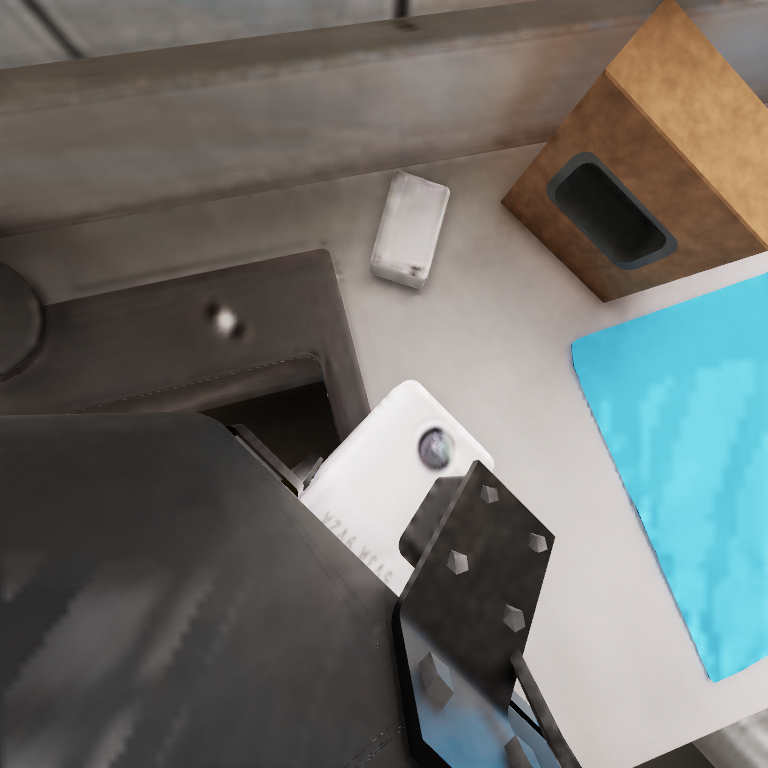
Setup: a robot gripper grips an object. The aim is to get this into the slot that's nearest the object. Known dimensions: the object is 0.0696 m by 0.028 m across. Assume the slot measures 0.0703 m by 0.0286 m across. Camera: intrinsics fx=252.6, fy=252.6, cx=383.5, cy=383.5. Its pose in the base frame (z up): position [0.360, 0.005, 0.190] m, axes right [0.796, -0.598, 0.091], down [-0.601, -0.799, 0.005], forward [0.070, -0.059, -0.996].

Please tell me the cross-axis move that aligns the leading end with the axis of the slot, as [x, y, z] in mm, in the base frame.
[-0.5, 2.2, -0.8]
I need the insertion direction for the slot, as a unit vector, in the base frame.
[0.97, 0.22, 0.00]
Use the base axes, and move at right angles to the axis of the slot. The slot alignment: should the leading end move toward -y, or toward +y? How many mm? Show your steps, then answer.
Move to the right ≈ -2.4 mm, along [0.21, -0.92, 0.34]
Move further from the camera ≈ 0.0 mm, along [0.07, -0.33, -0.94]
y: -2.4 × -0.92 + 0.0 × -0.33 = 2.2 mm
Answer: +y, 2.2 mm
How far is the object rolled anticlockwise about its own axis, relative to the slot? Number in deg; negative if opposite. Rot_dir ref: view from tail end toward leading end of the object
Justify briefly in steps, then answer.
Across its leading end, its midline runs from [409, 381] to [484, 457]
Matched to the slot, that would run from [409, 381] to [483, 457]
So it's rolled about 2° anticlockwise
Answer: +2
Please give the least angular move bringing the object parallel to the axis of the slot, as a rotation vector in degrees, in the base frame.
[4, -16, 5]
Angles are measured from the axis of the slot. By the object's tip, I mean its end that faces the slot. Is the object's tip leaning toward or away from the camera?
It's leaning away from the camera.
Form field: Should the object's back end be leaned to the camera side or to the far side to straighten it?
The back end should be leaned 18° to the far side.
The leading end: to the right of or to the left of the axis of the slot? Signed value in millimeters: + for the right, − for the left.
+2.4
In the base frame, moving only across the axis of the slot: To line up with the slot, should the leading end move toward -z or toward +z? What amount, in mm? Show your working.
Move to the right ≈ -2.4 mm, along [0.21, -0.92, 0.34]
Move further from the camera ≈ 0.0 mm, along [0.07, -0.33, -0.94]
z: -2.4 × 0.34 + 0.0 × -0.94 = -0.8 mm
Answer: -z, 0.8 mm
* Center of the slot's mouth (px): [606, 217]
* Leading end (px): [447, 419]
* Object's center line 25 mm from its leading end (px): [421, 452]
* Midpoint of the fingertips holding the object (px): [356, 522]
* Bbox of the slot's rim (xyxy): [554, 164, 665, 262]
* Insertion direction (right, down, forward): [0.64, -0.76, 0.06]
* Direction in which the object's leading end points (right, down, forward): [0.66, -0.67, 0.35]
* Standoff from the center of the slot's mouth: 161.3 mm
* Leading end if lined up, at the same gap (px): [443, 417]
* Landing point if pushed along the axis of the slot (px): [610, 219]
